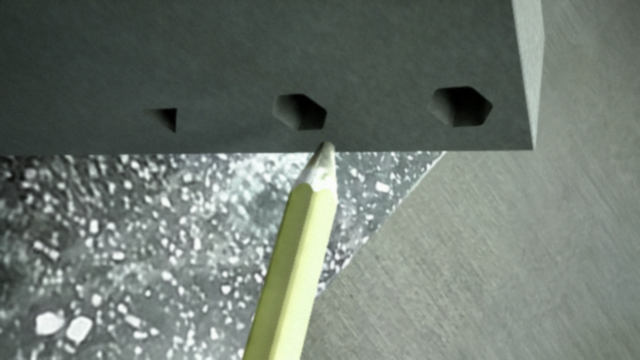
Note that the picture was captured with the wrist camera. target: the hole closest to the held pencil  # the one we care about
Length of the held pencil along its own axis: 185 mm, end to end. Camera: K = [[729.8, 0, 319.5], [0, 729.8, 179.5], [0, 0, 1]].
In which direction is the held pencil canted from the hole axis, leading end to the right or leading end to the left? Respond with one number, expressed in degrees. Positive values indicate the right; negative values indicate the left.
-1
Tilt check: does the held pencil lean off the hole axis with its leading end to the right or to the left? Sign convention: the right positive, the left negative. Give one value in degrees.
-1
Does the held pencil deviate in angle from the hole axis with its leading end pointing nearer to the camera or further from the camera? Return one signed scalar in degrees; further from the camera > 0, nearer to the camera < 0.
-1
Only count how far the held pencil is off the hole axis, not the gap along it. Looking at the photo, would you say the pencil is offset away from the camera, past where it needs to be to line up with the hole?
No
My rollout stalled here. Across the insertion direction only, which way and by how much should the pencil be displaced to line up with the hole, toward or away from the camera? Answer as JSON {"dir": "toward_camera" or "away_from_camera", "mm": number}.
{"dir": "away_from_camera", "mm": 3}
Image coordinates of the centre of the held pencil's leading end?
x=327, y=144
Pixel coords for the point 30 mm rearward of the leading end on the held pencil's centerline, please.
x=282, y=315
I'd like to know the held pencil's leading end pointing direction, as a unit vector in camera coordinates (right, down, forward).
[0.22, -0.83, 0.52]
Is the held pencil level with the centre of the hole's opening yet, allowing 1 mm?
No
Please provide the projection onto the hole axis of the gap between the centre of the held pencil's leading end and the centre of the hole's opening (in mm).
7 mm
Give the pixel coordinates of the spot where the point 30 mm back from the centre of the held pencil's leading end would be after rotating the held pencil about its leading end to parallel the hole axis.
x=280, y=313
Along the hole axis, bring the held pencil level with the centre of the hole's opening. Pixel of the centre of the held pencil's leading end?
x=336, y=112
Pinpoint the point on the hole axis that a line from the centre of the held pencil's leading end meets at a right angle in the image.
x=289, y=143
